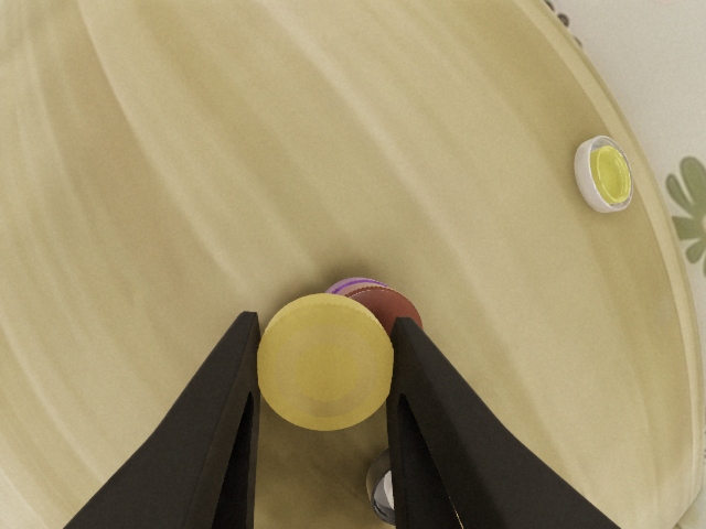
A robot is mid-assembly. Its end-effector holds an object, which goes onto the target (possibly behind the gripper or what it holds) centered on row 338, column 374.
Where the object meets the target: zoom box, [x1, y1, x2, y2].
[150, 169, 510, 529]
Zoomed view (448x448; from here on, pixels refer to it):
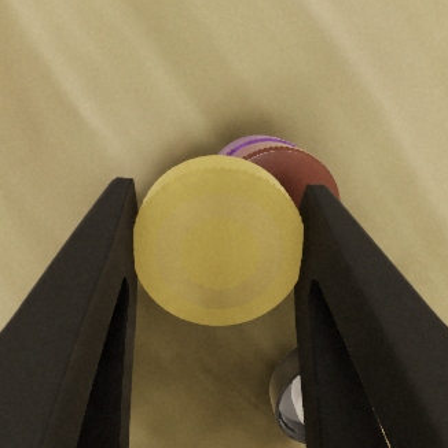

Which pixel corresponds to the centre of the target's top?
(279, 211)

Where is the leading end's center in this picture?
(217, 232)

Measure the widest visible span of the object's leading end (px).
158 px

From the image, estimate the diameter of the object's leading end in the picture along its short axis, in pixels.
145 px

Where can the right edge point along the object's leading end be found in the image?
(295, 229)

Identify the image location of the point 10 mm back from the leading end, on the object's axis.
(219, 254)

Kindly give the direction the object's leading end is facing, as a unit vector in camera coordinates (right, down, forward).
[-0.12, -0.11, 0.99]

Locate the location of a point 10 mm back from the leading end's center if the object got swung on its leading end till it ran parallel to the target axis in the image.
(219, 248)

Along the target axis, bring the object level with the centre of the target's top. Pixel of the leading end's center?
(214, 214)

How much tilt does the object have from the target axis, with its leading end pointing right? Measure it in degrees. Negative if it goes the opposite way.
0

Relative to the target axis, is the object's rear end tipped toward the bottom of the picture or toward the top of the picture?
down
